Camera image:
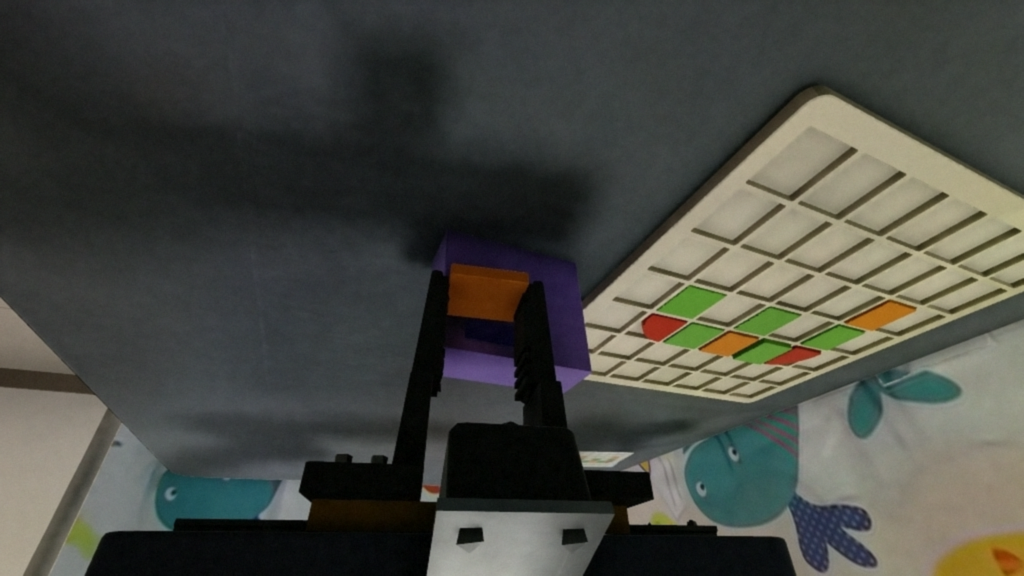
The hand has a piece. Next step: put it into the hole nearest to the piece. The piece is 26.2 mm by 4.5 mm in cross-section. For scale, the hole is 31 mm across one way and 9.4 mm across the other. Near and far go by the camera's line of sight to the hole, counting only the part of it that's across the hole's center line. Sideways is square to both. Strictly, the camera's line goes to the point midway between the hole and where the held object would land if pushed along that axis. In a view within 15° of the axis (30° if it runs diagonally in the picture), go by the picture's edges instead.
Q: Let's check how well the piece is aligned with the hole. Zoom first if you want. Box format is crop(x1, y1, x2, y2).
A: crop(330, 240, 550, 460)
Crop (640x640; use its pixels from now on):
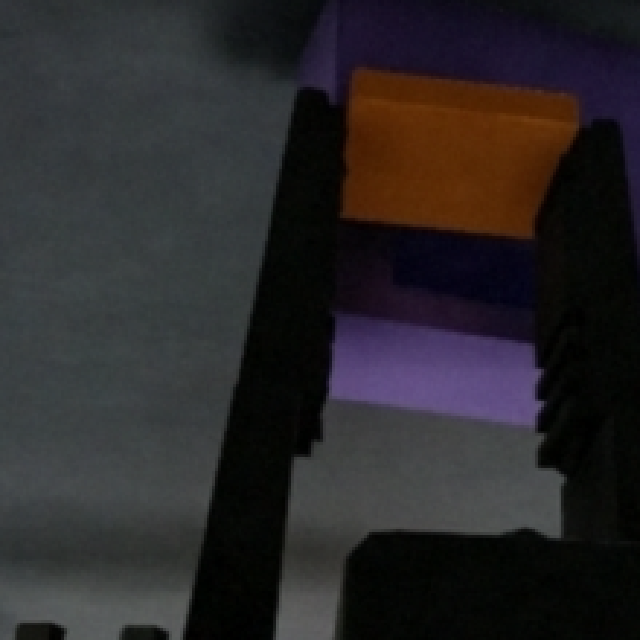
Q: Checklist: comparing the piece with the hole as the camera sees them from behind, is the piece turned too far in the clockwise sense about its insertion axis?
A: Yes
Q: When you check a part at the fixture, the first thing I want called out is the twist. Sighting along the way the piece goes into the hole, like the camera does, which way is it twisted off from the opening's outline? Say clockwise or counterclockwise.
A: clockwise
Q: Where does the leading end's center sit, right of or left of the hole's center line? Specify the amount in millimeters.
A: 12 mm left
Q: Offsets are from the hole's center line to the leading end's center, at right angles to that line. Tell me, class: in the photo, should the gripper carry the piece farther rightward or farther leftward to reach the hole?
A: It should carry it farther rightward.
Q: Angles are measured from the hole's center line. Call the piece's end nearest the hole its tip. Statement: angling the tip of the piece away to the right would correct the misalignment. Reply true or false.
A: false
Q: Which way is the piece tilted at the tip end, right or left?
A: Right
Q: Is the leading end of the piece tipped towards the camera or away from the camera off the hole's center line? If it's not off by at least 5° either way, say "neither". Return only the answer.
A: Away
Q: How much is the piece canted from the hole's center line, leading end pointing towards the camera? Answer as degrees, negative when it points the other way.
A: -7
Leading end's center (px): (435, 214)
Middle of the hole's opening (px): (500, 274)
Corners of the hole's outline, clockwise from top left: (394, 224), (598, 264), (602, 322), (392, 285)
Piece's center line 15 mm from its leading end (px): (452, 150)
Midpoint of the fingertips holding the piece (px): (452, 148)
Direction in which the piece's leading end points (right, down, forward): [-0.20, 0.56, 0.80]
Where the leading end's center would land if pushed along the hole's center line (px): (413, 245)
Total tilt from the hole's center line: 12°
